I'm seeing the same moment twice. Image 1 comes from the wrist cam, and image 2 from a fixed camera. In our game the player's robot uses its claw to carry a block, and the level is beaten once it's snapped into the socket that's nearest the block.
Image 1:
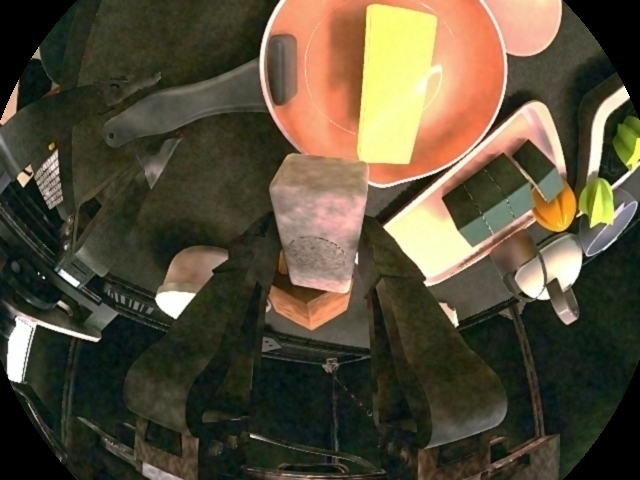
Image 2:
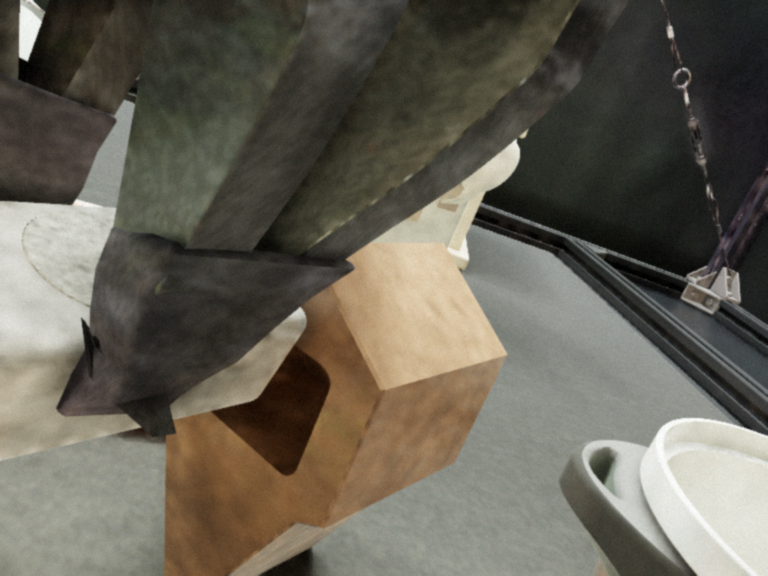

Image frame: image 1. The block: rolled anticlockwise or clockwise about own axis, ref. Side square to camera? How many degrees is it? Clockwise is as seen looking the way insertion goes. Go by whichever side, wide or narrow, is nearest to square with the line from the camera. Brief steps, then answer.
Across its leading end, its midline runs from (295, 268) to (350, 277)
Square to the camera, that would run from (294, 273) to (350, 272)
So it's rolled about 12° clockwise
Answer: clockwise, 12°

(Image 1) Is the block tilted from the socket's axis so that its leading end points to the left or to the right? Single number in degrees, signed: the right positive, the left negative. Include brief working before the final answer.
Leading end at (322, 273)
50 mm back along its center line: (321, 202)
If it were straight, that would be at (322, 201)
The difference has a component of 0.1 px to the left
At about 2.81 px/mm, that's 0.1 / 2.81 = 0.0 mm
Its back end leans asin(0.0 / 50) = 0° that way
Answer: 0

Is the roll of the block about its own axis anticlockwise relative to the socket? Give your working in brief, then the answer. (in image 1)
Across its leading end, its midline runs from (295, 268) to (350, 277)
Matched to the socket, that would run from (294, 273) to (350, 271)
So it's rolled about 13° clockwise
Answer: no

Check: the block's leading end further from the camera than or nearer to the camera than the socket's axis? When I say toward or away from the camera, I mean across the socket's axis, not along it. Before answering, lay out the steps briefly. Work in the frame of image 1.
Image 1: leading end at (322, 273), socket at (307, 256)
Image 2: leading end at (240, 305), socket at (254, 382)
Let g be the gap along the axis, d the offset away from image 1's camera, and s the offset to the right in image 1
s ≈ 7.8 mm
In image 1 it looks -9.5 mm out along the axis: 0.56 g + 0.82 d - 0.04 s = -9.5
In image 2 it looks -14.1 mm across the axis (down is positive): 0.77 d - 0.63 s = -14.1
Solving: g = 1.1 mm, d = -11.9 mm
Answer: nearer
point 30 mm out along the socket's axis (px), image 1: (303, 219)
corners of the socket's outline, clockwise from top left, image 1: (281, 241), (333, 239), (336, 272), (278, 274)
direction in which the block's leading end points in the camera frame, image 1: [0.01, 0.61, 0.79]
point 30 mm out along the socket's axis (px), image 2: (109, 413)
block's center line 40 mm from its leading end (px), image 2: (27, 322)
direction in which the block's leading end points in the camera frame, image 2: [0.56, -0.04, 0.83]
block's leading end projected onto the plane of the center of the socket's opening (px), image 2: (244, 305)
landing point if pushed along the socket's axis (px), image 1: (322, 273)

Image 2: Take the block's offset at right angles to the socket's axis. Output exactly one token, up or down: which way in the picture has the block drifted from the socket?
up

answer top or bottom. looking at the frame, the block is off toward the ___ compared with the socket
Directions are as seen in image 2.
top
